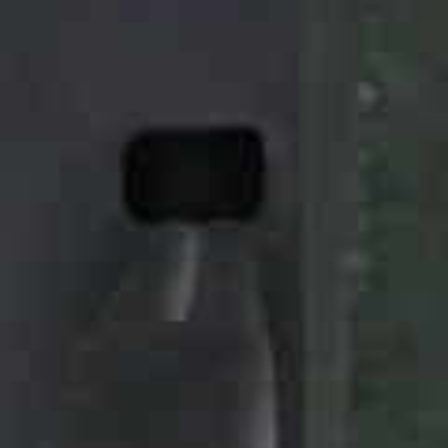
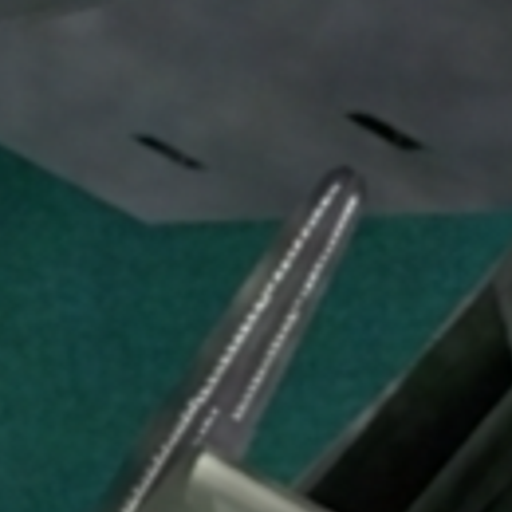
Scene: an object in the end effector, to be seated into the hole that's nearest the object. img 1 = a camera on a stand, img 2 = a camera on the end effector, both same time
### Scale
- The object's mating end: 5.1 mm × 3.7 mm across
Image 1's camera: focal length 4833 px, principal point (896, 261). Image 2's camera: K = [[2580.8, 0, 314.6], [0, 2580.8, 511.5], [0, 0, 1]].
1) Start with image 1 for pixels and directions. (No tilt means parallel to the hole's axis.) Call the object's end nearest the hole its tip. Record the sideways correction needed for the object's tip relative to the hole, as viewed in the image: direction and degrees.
Left, 3°
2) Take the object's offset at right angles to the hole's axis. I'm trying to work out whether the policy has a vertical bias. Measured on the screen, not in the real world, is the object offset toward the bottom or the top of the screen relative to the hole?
Bottom
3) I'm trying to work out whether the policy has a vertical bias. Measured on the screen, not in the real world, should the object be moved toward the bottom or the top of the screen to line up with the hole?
Top
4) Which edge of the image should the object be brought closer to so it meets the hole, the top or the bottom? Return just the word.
top
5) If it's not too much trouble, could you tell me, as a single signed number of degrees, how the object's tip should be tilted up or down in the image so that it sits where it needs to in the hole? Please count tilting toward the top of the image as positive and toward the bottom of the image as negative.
-10°
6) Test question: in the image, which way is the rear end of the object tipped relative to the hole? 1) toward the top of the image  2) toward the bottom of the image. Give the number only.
2
